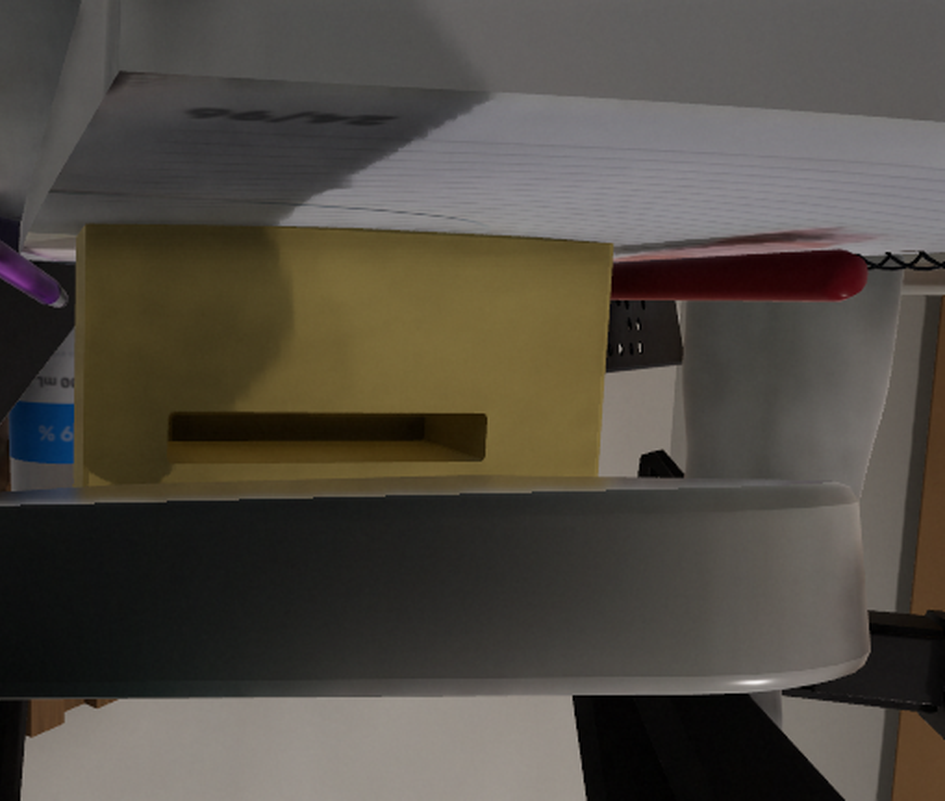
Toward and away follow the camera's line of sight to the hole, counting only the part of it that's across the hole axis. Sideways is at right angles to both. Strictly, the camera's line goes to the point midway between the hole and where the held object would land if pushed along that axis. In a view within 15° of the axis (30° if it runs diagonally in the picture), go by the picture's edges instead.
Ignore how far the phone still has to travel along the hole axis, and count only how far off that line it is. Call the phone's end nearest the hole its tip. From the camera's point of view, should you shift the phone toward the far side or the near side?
The far side
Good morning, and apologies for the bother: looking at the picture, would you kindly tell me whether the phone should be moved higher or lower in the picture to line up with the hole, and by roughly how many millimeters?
Higher, by 17.3 mm
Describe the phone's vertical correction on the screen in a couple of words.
Move it up
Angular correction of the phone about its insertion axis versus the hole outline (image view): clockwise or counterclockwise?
clockwise
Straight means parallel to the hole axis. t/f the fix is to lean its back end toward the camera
false
